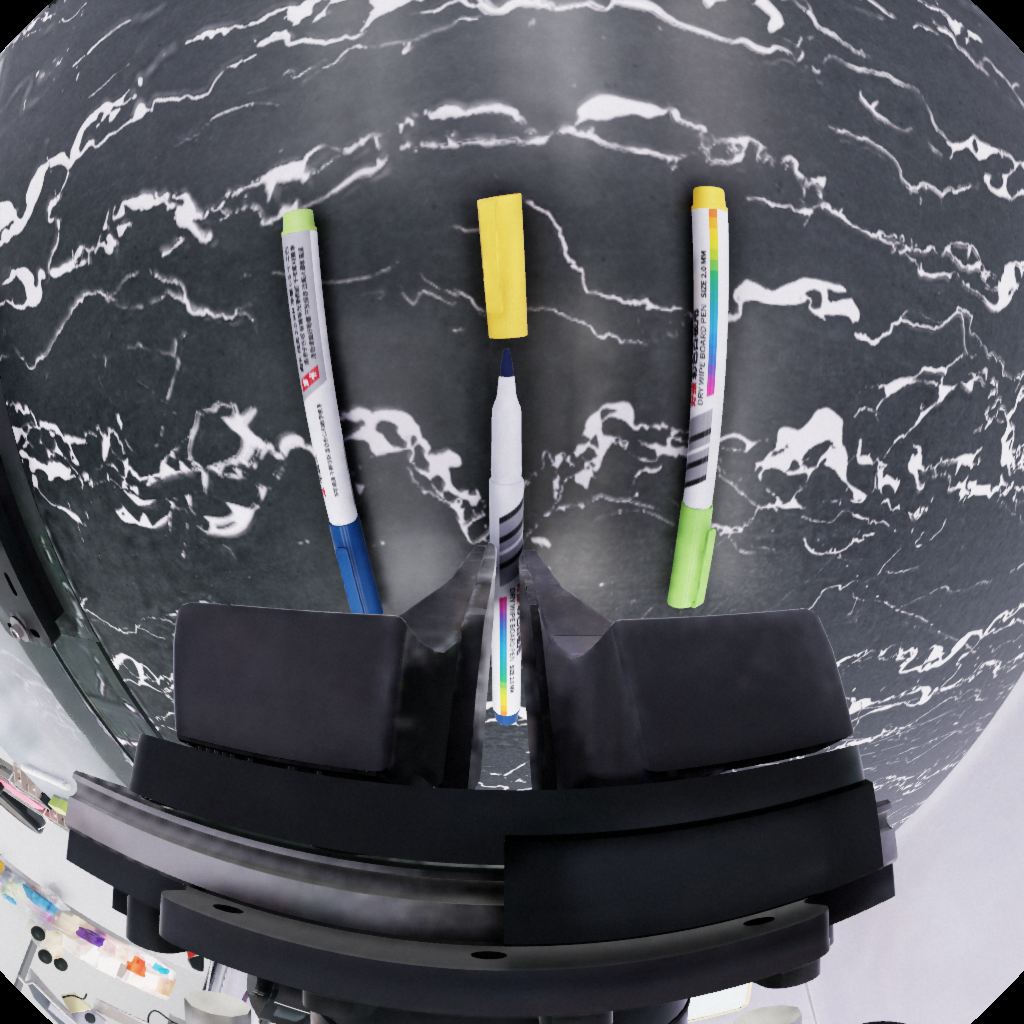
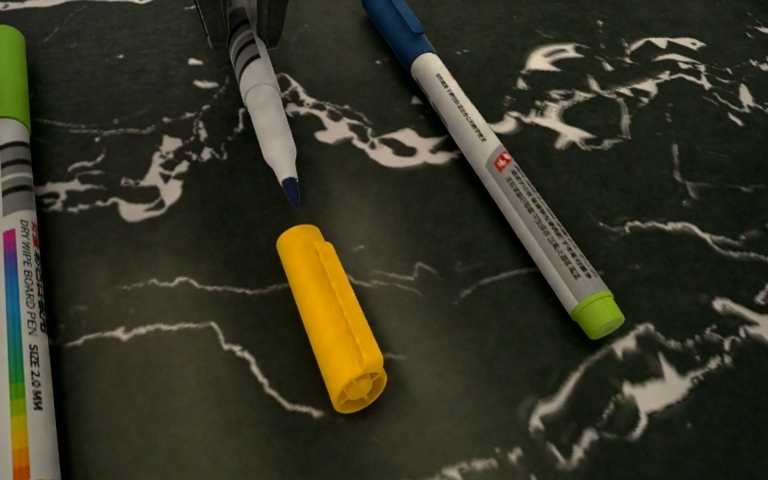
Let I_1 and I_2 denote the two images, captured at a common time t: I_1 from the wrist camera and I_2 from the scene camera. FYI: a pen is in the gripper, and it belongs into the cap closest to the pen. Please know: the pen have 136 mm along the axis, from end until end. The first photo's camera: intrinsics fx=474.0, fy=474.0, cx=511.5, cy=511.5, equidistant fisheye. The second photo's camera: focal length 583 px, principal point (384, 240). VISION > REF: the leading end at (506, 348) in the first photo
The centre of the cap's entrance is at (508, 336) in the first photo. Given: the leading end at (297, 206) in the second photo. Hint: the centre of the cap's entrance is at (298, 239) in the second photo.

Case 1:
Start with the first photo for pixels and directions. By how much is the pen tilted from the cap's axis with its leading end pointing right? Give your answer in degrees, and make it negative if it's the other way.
4
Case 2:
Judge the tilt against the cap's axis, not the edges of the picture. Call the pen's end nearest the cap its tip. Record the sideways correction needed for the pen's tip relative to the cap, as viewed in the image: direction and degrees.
Left, 4°
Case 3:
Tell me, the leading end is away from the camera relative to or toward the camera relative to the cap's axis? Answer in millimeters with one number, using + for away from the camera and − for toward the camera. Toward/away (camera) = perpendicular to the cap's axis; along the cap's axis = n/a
-9.1
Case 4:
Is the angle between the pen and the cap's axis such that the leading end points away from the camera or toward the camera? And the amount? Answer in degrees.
Away, 3°
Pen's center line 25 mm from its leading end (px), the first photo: (506, 438)
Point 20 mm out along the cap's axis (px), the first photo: (512, 404)
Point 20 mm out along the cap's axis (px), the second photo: (274, 180)
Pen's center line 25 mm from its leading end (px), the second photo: (272, 129)
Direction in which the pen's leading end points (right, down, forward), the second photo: [0.32, 0.79, -0.52]
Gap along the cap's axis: 2.3 mm
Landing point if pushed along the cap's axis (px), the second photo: (300, 214)
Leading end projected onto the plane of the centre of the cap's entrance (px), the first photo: (506, 339)
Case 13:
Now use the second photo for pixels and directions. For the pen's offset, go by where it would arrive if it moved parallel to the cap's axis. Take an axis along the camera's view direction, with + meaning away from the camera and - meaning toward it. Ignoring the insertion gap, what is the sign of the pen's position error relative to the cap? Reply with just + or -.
-
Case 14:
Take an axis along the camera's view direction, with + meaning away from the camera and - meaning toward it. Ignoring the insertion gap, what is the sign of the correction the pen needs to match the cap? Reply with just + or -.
+
